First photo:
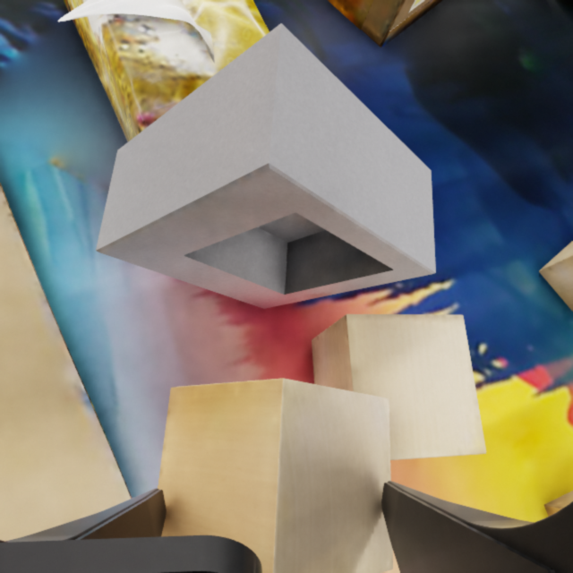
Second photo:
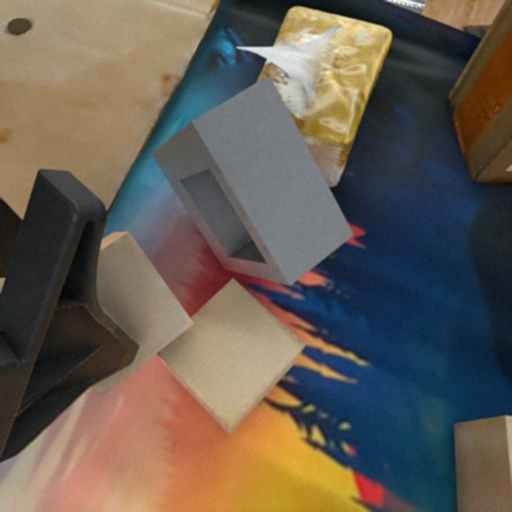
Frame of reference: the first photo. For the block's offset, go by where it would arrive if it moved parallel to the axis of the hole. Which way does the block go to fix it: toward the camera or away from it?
Toward the camera, 6.2 mm.
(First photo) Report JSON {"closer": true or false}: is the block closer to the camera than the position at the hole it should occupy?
{"closer": false}
